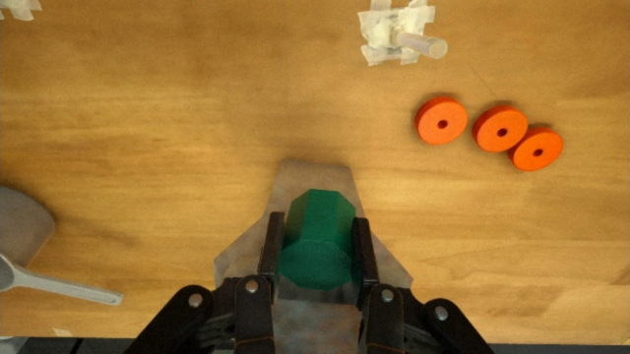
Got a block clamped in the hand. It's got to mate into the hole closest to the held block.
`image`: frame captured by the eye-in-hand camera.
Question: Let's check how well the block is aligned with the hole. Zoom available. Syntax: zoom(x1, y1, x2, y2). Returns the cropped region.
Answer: zoom(190, 180, 360, 350)
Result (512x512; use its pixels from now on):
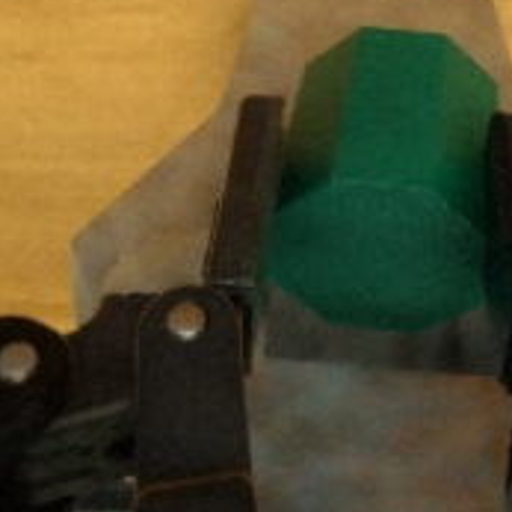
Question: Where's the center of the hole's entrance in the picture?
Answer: (380, 267)
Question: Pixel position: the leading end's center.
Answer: (384, 242)
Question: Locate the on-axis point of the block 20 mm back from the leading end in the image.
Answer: (388, 170)
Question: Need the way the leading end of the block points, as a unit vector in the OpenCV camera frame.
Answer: [-0.03, 0.80, 0.59]
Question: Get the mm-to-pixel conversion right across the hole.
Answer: 5.2
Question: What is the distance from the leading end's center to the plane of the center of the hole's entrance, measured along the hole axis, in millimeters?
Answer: 3.9
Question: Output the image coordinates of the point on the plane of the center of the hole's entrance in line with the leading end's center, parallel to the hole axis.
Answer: (381, 255)
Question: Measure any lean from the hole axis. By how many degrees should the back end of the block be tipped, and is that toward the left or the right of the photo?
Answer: 7°, toward the right.
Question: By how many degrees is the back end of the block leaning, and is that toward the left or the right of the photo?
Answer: 7°, toward the left.
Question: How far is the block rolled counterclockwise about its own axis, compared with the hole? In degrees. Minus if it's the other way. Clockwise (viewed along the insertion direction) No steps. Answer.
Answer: -6
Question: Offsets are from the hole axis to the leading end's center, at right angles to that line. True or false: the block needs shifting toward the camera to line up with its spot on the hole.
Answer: True
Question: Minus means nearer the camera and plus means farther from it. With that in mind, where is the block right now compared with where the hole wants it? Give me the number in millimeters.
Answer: +2.9 mm
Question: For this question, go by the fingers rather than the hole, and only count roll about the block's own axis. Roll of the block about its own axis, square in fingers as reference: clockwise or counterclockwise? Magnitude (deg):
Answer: 6 deg clockwise
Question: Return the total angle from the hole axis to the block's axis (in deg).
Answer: 7
